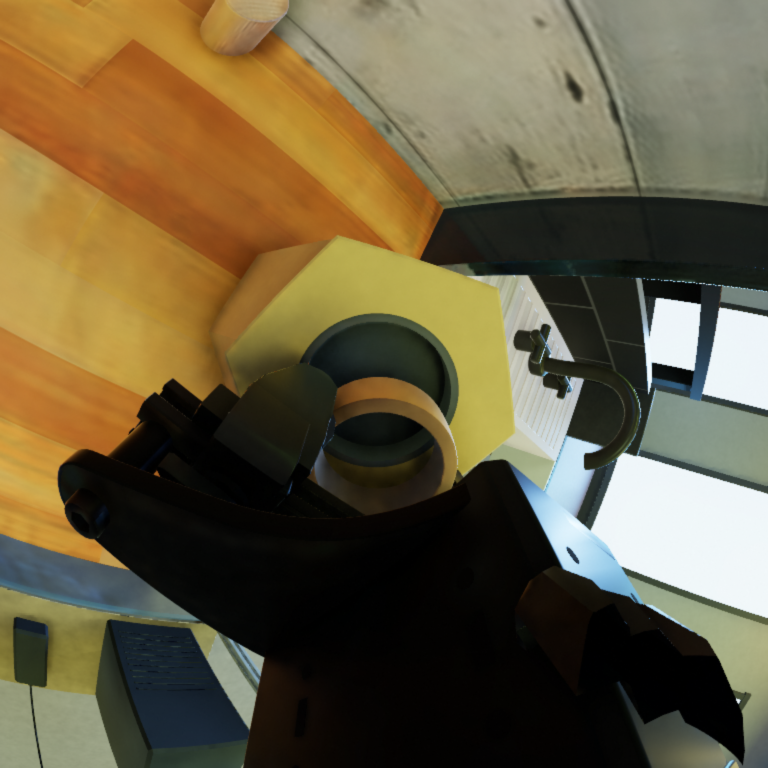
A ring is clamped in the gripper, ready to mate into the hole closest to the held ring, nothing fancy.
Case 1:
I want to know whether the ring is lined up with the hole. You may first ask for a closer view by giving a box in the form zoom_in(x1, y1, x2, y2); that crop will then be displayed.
zoom_in(300, 260, 610, 570)
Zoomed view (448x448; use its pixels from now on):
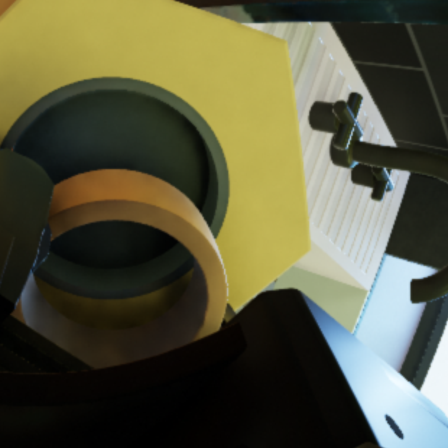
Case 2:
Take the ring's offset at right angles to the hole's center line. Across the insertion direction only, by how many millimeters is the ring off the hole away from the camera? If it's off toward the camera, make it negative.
+13.4 mm
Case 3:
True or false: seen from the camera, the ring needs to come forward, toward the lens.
True
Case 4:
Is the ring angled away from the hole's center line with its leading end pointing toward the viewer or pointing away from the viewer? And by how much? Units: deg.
0°
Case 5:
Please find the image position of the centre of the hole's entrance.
[110, 197]
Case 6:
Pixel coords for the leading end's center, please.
[112, 263]
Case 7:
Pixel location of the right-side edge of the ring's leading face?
[213, 257]
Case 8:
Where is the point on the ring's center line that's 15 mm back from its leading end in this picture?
[114, 305]
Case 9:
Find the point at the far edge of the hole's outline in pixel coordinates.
[115, 290]
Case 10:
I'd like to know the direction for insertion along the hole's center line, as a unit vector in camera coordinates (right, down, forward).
[-0.04, -0.34, 0.94]
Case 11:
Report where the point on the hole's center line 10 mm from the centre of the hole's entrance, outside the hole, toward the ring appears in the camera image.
[112, 218]
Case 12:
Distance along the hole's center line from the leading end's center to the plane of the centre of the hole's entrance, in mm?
2.1 mm
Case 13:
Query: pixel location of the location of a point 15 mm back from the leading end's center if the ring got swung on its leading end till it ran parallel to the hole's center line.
[115, 304]
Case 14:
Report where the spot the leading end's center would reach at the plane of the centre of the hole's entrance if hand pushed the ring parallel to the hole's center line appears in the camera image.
[112, 258]
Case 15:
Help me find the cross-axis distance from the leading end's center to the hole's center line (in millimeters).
13.4 mm
